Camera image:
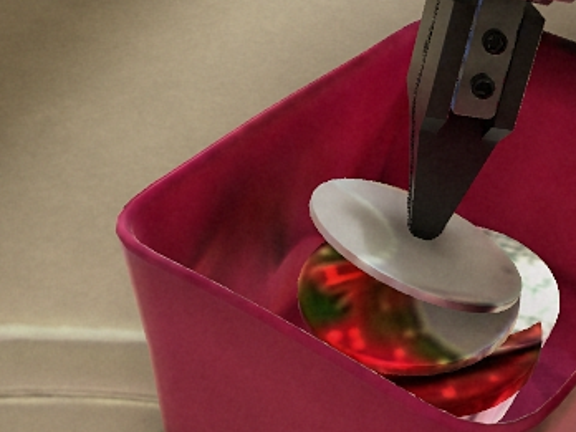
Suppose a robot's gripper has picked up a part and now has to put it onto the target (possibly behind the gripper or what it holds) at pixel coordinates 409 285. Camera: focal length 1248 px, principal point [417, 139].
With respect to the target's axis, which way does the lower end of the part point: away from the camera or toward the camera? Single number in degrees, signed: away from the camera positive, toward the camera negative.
-15
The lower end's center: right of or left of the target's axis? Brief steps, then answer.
Lower end at [414, 246], target at [409, 285]
Gap along the axis ≈ 12.2 mm
Pushed straight on, it lands at [412, 286]
Its miss has a component of 3.4 px right
Scale that way ≈ 4.23 px/mm
Offset = 3.4 / 4.23 = 0.8 mm
=> right
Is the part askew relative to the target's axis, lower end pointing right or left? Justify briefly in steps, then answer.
Lower end at [414, 246]
10 mm back along its center line: [432, 210]
If it were straight, that would be at [416, 212]
The difference has a component of 15.7 px right
At about 4.4 px/mm, that's 15.7 / 4.4 = 3.6 mm
Its top leans asin(3.6 / 10) = 21° that way, so its lower end points left
=> left
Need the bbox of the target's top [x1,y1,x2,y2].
[297, 216, 520, 366]
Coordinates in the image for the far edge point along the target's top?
[413, 215]
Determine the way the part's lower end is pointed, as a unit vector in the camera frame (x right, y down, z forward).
[-0.41, 0.86, 0.31]
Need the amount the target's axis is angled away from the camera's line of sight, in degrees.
49°
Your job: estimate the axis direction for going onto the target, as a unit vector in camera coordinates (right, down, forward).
[-0.04, 0.82, 0.57]
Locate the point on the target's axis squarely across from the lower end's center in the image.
[411, 245]
